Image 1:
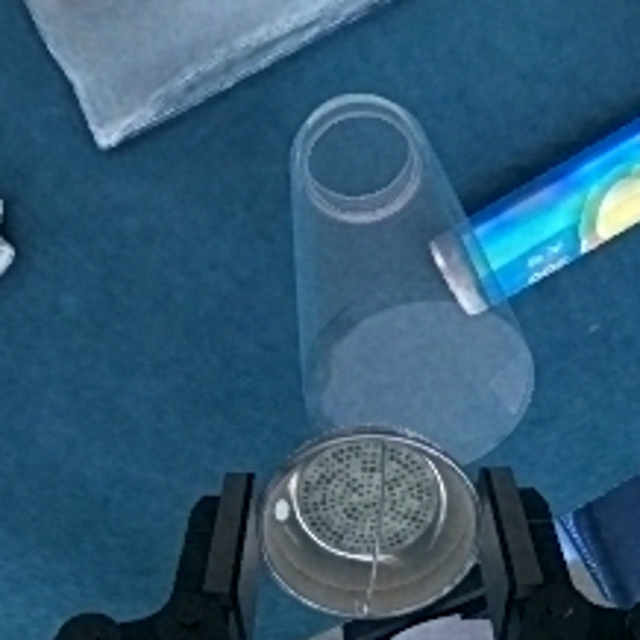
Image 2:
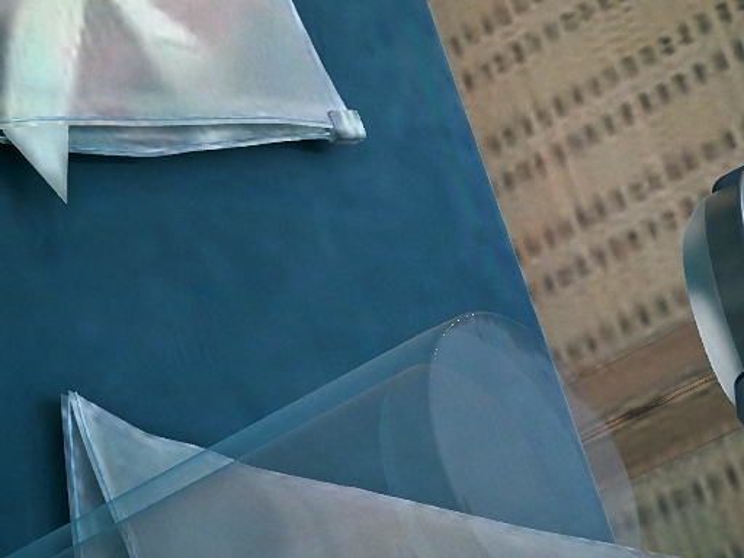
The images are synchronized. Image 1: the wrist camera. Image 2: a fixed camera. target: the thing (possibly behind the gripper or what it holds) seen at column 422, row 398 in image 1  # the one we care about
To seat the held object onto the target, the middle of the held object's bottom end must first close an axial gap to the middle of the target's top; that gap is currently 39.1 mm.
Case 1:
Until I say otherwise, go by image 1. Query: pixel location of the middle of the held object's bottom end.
(367, 499)
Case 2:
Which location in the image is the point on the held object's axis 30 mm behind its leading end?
(372, 575)
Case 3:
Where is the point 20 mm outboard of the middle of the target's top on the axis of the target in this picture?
(435, 446)
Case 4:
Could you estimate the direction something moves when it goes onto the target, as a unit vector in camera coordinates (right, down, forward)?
[-0.11, -0.49, 0.86]
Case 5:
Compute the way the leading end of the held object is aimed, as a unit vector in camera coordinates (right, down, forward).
[-0.03, -0.23, 0.97]
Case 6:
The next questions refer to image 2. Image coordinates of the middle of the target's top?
(539, 464)
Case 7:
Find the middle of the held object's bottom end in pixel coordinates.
(712, 319)
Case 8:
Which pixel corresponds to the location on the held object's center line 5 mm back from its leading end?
(737, 312)
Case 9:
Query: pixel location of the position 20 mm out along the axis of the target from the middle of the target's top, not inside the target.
(620, 425)
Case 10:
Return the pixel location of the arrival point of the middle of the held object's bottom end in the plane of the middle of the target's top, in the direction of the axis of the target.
(554, 399)
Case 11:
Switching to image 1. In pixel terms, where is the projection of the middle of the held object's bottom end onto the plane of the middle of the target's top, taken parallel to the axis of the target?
(352, 394)
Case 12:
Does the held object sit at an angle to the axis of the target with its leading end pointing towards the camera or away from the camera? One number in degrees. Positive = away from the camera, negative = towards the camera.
17
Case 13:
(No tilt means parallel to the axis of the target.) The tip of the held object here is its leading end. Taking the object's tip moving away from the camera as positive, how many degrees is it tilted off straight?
17°
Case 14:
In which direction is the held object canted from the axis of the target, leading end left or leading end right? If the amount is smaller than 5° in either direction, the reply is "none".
none
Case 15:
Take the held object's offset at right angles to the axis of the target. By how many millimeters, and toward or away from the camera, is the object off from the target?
6.4 mm toward the camera.
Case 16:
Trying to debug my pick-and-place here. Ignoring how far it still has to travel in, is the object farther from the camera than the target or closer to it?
Closer
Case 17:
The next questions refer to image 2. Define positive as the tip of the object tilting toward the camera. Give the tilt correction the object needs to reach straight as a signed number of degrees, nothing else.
-14
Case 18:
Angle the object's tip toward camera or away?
away
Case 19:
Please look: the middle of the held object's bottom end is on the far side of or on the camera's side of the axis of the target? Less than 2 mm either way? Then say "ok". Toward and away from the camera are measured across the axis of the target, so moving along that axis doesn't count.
Far side
